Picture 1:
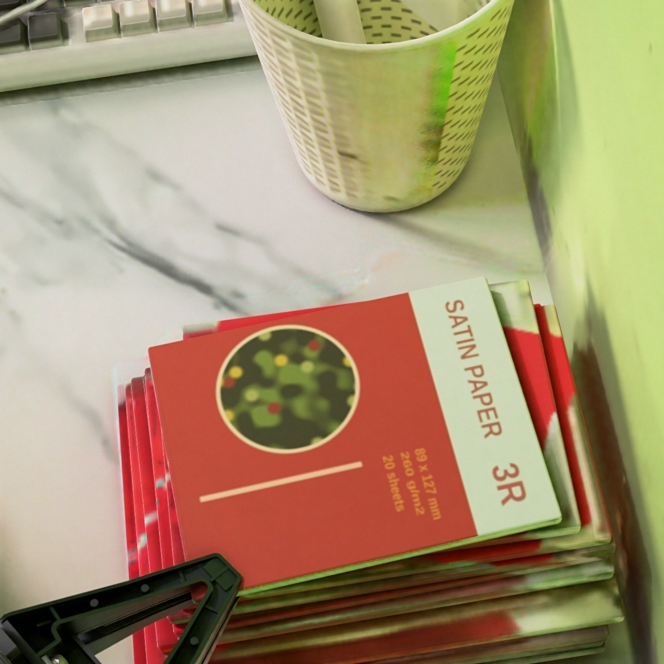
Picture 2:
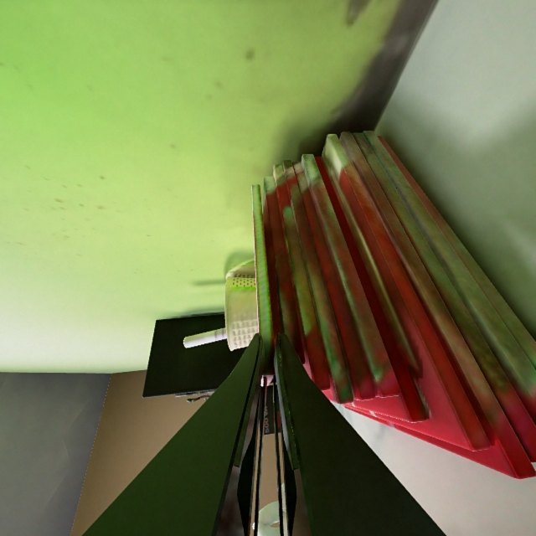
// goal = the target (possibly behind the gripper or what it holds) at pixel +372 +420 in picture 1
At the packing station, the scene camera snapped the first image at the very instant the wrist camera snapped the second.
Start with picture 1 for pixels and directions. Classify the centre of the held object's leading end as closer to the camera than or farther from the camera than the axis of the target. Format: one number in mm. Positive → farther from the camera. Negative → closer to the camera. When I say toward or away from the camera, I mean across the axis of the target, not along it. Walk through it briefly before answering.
Picture 1: leading end at (347, 436), target at (372, 420)
Picture 2: leading end at (264, 288), target at (269, 280)
Let g be the gap along the axis, d the offset away from picture 1's camera, and s the offset to the right in picture 1
s ≈ -10.1 mm
In picture 1 it looks -5.1 mm out along the axis: 0.4 g + 0.92 d + 0.02 s = -5.1
In picture 2 it looks 4.3 mm out along the axis: 1.0 g + 0.08 d + 0.03 s = 4.3
Solving: g = 5.2 mm, d = -7.6 mm
Final answer: -7.6
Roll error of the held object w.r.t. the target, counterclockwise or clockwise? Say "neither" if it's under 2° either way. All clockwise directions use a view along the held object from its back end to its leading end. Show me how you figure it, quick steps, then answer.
Across its leading end, its midline runs from (170, 474) to (521, 398)
Matched to the target, that would run from (168, 458) to (525, 413)
So it's rolled about 6° counterclockwise
Final answer: Counterclockwise
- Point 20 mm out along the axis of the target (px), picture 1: (371, 399)
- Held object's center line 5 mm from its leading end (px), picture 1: (347, 430)
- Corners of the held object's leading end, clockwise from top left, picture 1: (148, 354), (484, 282), (561, 524), (194, 607)
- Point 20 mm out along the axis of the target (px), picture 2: (246, 281)
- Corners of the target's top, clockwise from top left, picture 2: (263, 175), (288, 366), (273, 368), (261, 247)
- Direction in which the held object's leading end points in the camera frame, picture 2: [1.00, -0.05, 0.07]
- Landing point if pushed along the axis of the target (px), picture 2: (270, 287)
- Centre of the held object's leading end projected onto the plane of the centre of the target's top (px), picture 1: (348, 441)
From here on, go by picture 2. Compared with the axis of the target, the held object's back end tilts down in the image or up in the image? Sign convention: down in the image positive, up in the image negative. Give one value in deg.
-1
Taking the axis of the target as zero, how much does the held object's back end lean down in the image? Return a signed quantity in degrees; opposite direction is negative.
-1
